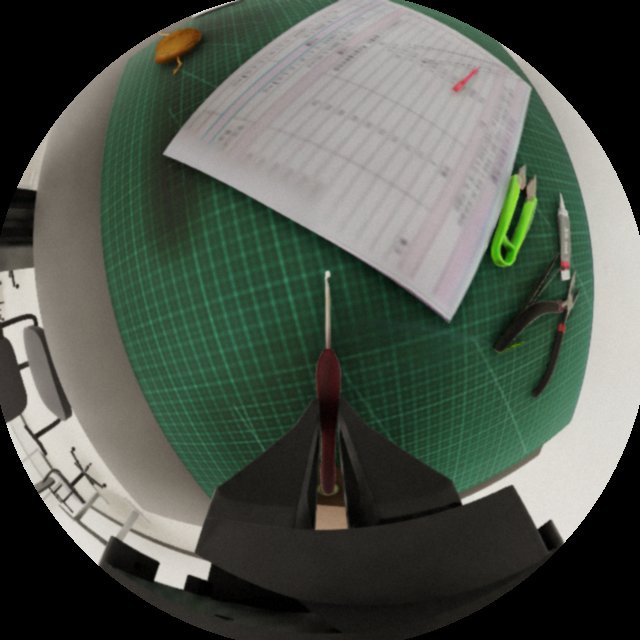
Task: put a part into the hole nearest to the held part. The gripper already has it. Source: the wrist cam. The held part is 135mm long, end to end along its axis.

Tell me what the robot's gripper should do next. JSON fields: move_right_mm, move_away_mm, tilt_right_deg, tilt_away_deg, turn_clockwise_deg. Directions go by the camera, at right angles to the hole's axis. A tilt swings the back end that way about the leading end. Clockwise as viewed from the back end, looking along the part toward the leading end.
{"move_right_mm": -0.1, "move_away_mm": 5.4, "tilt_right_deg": 0, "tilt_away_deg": -3, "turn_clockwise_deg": 0}
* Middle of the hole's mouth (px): [328, 488]
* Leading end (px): [328, 492]
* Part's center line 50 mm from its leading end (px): [328, 436]
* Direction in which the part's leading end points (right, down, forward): [0.01, 0.99, 0.15]
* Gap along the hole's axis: 3 mm
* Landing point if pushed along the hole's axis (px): [328, 494]
